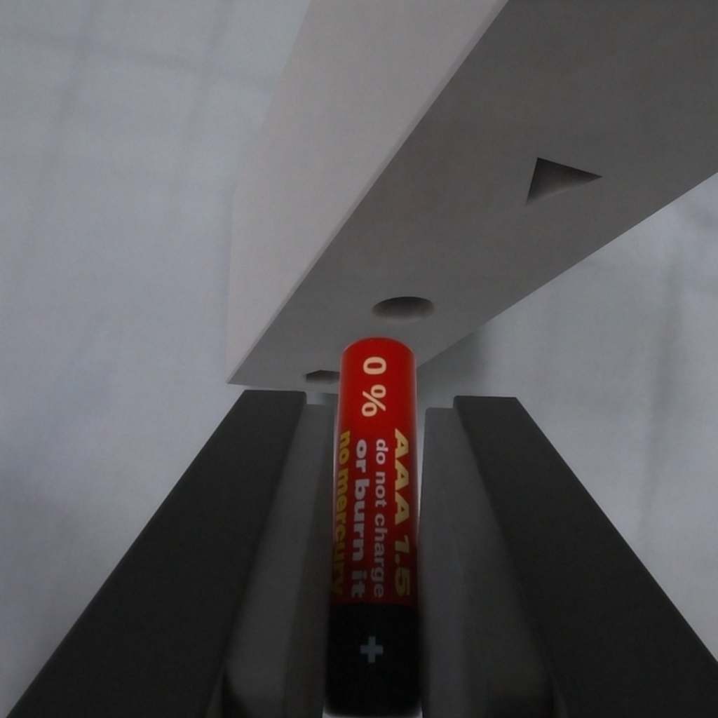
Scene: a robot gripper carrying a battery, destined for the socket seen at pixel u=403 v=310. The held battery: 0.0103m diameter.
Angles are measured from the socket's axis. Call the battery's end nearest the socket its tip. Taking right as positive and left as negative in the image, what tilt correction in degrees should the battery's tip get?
-3°
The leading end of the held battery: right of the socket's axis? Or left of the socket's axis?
left
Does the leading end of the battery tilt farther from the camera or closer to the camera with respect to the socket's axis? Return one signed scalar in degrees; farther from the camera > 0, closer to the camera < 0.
12
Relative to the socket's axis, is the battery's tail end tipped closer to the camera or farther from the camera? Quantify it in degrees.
closer, 12°
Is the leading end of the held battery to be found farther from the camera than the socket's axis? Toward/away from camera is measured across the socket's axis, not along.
no
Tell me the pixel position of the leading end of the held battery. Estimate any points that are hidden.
[378, 353]
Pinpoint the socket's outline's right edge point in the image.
[435, 308]
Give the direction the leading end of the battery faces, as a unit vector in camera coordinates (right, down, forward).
[0.03, -0.85, 0.53]
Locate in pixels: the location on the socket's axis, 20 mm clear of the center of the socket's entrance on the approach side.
[410, 426]
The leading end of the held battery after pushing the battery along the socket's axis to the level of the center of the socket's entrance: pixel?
[374, 270]
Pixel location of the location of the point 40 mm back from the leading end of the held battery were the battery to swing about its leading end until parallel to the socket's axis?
[394, 676]
